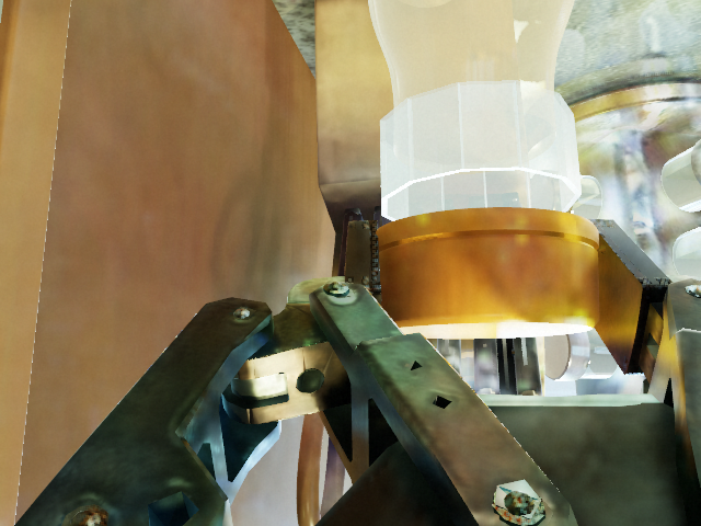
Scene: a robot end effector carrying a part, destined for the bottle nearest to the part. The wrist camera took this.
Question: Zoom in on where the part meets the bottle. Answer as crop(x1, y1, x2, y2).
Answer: crop(280, 70, 670, 460)
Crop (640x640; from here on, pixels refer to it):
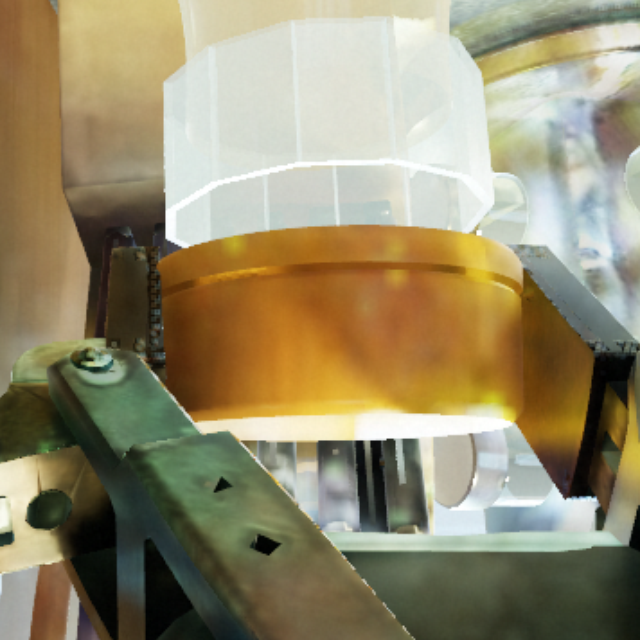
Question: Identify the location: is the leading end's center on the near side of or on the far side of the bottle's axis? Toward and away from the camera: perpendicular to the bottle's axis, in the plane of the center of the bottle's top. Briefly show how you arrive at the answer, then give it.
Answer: Leading end at [328, 271], bottle at [322, 222]
Gap along the axis ≈ 6.6 mm
Pushed straight on, it lands at [325, 229]
Its miss has a component of 7.0 px to the far side
Scale that way ≈ 2.15 px/mm
Offset = 7.0 / 2.15 = 3.3 mm
Answer: far side
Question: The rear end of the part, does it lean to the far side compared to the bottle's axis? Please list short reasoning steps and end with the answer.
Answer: If it were straight, the part would be seen about 74° from end-on
It's seen about 77° from end-on
Its rear end leans 77 - 74 = 3° to the far side, so its leading end points to the near side
Answer: yes
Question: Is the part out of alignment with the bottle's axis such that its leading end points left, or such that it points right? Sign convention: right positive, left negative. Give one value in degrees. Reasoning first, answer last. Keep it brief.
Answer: Leading end at [328, 271]
20 mm back along its center line: [332, 404]
If it were straight, that would be at [337, 403]
The difference has a component of 4.7 px left
At about 7.0 px/mm, that's 4.7 / 7.0 = 0.7 mm
Its rear end leans asin(0.7 / 20) = 2° that way, so its leading end points right
Answer: 2
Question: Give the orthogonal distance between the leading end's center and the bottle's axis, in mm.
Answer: 3.3 mm
